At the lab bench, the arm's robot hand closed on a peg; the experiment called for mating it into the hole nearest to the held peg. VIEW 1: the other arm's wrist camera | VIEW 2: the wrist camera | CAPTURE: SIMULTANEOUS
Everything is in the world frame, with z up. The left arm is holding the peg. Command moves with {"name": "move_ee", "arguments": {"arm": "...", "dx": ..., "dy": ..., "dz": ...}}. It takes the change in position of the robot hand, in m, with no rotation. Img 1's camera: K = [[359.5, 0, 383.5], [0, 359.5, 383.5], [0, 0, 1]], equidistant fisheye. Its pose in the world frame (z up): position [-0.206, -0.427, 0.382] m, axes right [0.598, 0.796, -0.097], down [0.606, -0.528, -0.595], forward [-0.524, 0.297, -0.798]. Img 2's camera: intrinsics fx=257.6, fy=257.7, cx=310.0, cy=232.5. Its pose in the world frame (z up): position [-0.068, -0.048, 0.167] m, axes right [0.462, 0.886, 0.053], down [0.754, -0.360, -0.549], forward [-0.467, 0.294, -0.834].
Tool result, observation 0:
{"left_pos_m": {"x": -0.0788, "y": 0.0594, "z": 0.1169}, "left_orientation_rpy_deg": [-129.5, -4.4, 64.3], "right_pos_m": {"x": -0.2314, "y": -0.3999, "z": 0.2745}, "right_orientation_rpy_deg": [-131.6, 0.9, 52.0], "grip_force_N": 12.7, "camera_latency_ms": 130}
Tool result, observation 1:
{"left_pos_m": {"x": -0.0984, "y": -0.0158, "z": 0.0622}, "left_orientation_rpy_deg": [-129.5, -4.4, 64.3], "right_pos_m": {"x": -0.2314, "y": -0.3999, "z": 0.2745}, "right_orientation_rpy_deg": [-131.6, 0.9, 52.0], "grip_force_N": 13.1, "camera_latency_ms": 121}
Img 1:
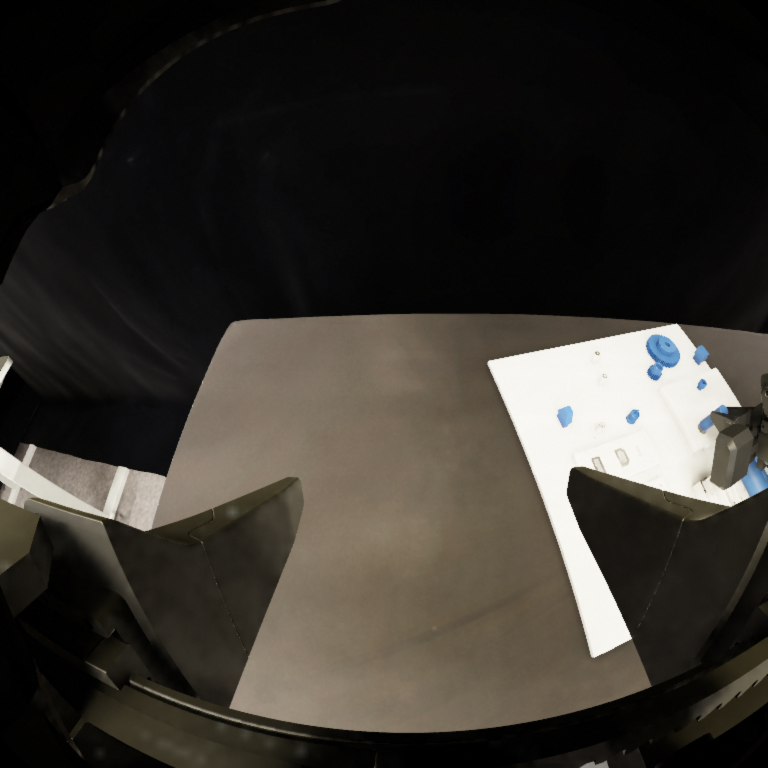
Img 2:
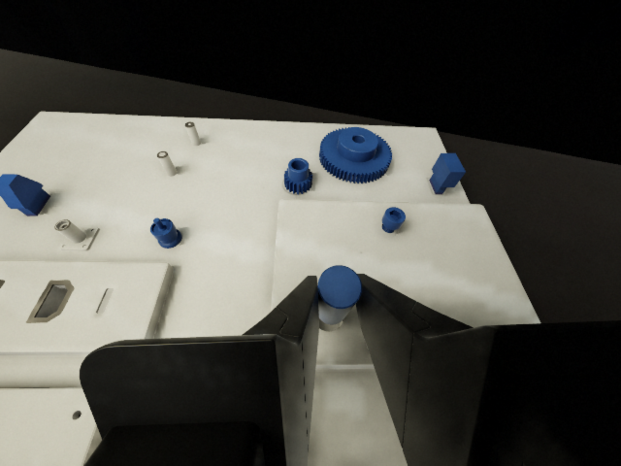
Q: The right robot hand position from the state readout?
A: {"x": -0.2314, "y": -0.3999, "z": 0.2745}
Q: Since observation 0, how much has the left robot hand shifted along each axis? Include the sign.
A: {"x": -0.0196, "y": -0.0752, "z": -0.0547}
